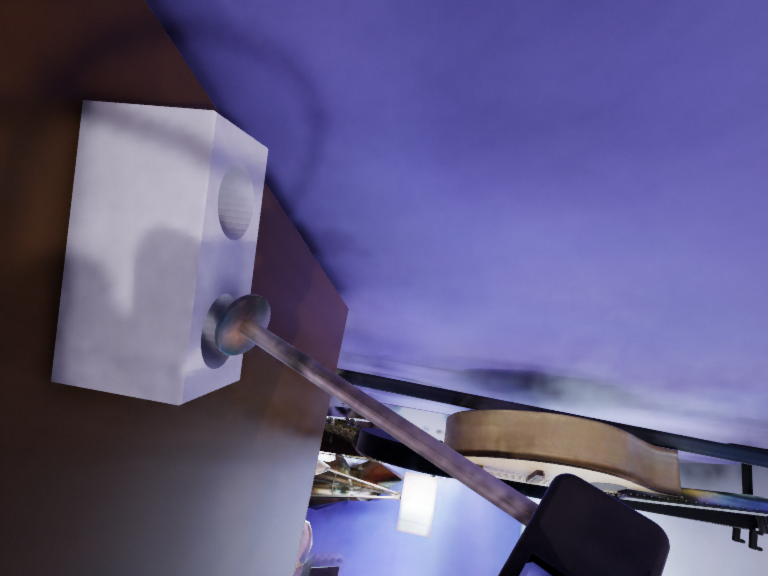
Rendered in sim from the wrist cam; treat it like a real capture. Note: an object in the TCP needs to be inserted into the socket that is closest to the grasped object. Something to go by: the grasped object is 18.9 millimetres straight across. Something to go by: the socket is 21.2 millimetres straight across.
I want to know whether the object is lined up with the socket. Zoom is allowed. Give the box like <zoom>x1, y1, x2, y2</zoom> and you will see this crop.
<zoom>100, 200, 420, 520</zoom>
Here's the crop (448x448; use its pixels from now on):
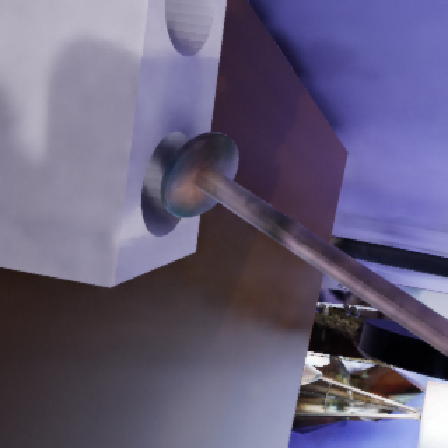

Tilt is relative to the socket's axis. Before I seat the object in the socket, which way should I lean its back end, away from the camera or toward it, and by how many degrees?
Away from the camera, by 16 degrees.

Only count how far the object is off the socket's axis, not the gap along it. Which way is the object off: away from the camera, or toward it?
away

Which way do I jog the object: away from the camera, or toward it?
toward

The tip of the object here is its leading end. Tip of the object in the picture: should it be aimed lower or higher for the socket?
lower

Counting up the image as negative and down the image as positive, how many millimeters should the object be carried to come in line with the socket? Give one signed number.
+3 mm
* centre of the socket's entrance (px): [169, 183]
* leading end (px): [198, 172]
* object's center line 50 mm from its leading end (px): [391, 300]
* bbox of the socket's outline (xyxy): [141, 131, 194, 236]
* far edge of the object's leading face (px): [225, 181]
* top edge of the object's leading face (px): [218, 131]
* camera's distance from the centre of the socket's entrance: 14.6 cm
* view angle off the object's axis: 51 degrees
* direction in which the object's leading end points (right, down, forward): [-0.80, -0.41, 0.45]
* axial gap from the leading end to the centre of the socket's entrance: 4 mm
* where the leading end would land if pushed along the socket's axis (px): [178, 169]
